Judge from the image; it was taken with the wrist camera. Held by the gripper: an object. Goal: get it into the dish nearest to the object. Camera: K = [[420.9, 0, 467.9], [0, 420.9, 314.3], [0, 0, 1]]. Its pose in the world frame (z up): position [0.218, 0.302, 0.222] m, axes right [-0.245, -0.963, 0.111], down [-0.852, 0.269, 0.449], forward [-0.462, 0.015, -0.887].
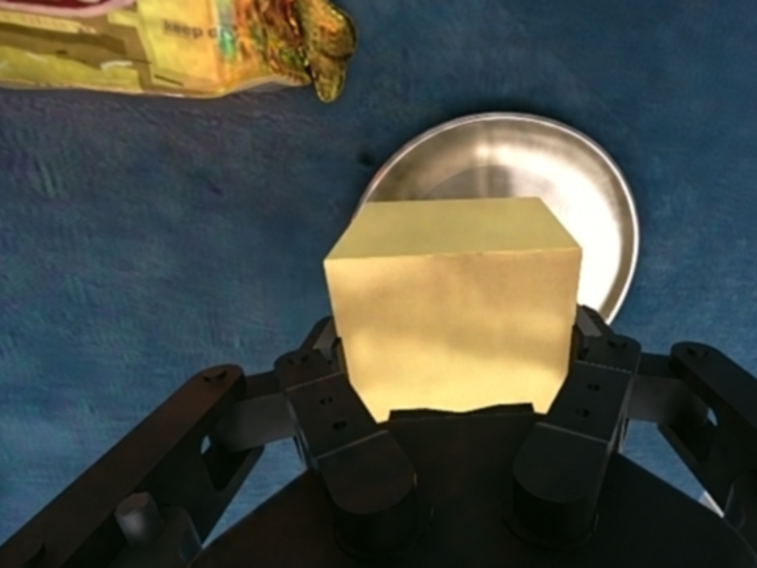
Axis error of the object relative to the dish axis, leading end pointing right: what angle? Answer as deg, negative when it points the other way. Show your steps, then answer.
Leading end at [456, 277]
50 mm back along its center line: [459, 333]
If it were straight, that would be at [468, 332]
The difference has a component of 9.2 px left
At about 2.9 px/mm, that's 9.2 / 2.9 = 3.2 mm
Its back end leans asin(3.2 / 50) = 4° that way, so its leading end points right
=> +4
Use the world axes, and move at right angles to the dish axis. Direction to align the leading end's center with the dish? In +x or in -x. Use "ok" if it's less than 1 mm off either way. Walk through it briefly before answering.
Move right ≈ 18.0 mm, along [0.08, -1.00, 0.00]
Move away from the camera ≈ 7.0 mm, along [-1.00, -0.08, 0.00]
x: 18.0 × 0.08 + 7.0 × -1.0 = -5.6 mm
=> -x
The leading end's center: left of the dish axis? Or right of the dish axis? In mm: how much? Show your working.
Leading end at [456, 277], dish at [497, 275]
Gap along the axis ≈ 3.2 mm
Pushed straight in, it lands at [455, 275]
Its miss has a component of 39.3 px left
Scale that way ≈ 2.18 px/mm
Offset = 39.3 / 2.18 = 18.0 mm
=> Left, 18.0 mm
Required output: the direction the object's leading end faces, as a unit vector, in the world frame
[-0.01, -0.06, -1.00]
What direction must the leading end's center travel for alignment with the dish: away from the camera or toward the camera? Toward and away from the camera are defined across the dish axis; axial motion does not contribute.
Away
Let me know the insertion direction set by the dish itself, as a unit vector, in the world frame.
[0.00, 0.00, -1.00]
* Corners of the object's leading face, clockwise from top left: [365, 202], [539, 196], [532, 341], [385, 347]
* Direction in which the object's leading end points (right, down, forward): [-0.05, -0.46, 0.89]
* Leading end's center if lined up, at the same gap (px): [498, 278]
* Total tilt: 4°
